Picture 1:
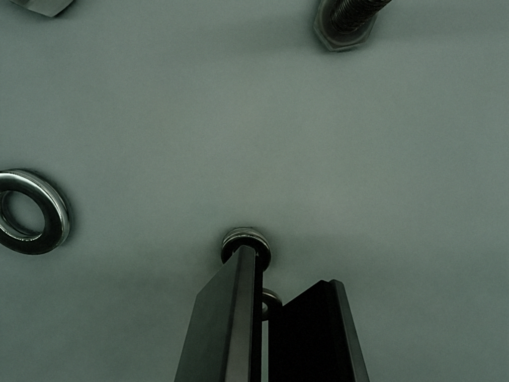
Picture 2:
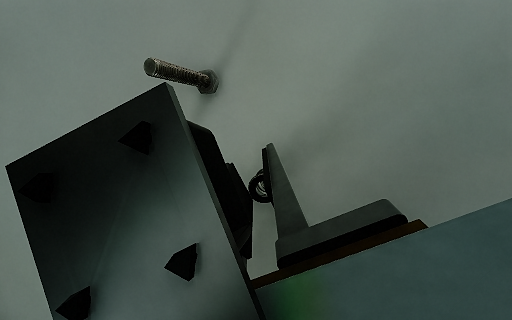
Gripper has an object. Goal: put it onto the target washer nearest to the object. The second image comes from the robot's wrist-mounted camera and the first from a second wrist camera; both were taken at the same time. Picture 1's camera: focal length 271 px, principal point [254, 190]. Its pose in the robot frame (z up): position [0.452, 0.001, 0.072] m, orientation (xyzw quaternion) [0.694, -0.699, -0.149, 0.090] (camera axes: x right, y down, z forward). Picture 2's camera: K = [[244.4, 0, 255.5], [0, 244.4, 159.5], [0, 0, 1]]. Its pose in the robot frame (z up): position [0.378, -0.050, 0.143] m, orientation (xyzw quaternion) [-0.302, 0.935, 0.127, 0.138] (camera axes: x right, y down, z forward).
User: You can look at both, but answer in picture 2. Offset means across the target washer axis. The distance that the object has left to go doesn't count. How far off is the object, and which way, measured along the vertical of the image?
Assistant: 1.9 mm toward the top
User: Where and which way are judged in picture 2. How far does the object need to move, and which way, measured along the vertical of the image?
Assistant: 1.9 mm toward the bottom
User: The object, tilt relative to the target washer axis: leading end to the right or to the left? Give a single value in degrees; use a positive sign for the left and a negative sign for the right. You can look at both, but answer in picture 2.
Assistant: 19
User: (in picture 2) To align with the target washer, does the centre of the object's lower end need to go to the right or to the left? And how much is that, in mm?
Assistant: left, 4.3 mm
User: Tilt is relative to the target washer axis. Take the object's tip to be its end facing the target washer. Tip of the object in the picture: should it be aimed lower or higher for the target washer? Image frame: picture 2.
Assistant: lower
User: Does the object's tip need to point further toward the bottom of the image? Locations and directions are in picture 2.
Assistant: Yes
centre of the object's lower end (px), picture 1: [250, 302]
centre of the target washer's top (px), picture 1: [245, 256]
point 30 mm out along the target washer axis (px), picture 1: [233, 316]
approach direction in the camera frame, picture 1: [0.08, -0.33, 0.94]
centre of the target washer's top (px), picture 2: [267, 181]
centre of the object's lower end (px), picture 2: [264, 187]
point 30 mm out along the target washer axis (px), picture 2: [252, 193]
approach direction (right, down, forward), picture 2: [0.33, -0.15, 0.93]
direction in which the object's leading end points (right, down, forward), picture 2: [0.01, -0.33, 0.94]
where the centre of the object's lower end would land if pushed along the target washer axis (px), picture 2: [273, 179]
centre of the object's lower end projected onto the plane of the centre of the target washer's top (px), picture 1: [255, 262]
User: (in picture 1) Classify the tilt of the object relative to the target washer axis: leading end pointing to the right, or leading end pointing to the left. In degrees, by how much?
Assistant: left, 6°
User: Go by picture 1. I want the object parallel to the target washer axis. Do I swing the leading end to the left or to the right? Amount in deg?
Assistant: right, 6°
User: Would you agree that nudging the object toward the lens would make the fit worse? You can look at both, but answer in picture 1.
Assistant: No
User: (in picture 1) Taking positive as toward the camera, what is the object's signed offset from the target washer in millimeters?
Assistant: -1.8 mm
